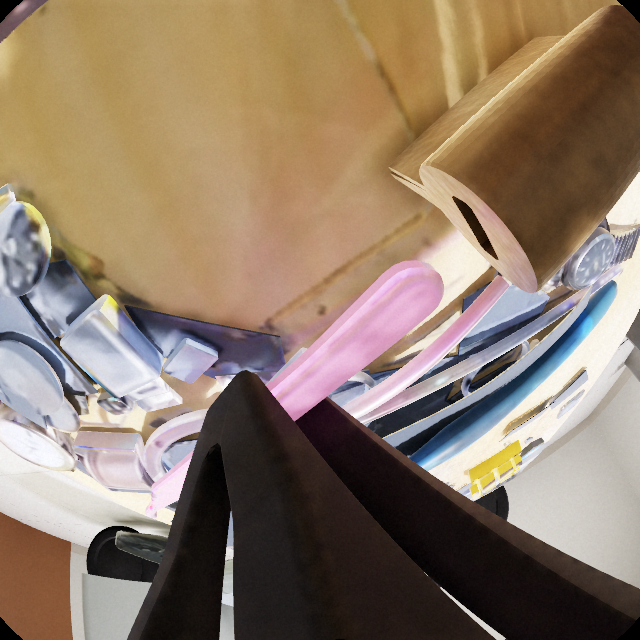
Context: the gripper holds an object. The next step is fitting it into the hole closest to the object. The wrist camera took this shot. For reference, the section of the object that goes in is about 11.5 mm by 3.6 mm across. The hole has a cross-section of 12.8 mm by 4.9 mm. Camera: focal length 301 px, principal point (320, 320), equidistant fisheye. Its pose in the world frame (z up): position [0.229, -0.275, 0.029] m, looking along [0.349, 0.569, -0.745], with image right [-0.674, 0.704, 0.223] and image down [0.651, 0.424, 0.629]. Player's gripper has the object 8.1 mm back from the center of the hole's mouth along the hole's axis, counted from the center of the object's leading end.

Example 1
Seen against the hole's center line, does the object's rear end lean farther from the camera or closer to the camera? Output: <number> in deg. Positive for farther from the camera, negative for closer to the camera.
1

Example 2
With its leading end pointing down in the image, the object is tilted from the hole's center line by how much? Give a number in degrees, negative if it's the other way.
1

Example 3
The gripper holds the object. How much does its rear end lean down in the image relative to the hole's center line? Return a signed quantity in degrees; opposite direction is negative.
-1

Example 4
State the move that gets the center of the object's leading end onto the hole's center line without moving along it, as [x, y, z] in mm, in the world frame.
[0.0, -2.3, 1.8]

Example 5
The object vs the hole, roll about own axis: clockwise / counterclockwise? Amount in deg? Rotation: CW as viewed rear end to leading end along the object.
counterclockwise, 2 degrees

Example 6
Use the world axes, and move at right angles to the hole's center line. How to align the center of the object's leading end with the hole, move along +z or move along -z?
+z

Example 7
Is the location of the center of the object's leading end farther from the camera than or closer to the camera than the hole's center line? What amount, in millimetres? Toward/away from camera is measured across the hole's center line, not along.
farther, 2.9 mm

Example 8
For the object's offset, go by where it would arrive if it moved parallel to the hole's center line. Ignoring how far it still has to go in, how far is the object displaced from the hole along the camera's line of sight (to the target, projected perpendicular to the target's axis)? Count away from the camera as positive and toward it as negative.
+2.9 mm

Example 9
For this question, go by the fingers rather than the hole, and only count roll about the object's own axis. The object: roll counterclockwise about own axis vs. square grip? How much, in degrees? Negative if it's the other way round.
-2

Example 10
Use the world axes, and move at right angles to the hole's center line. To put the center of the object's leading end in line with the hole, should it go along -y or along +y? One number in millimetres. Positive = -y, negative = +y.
2.3

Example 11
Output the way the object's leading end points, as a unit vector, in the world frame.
[-1.00, 0.00, 0.02]
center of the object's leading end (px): (437, 271)
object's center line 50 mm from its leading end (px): (241, 437)
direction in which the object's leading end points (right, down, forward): [0.68, -0.64, -0.36]
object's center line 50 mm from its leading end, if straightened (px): (241, 440)
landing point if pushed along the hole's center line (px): (476, 234)
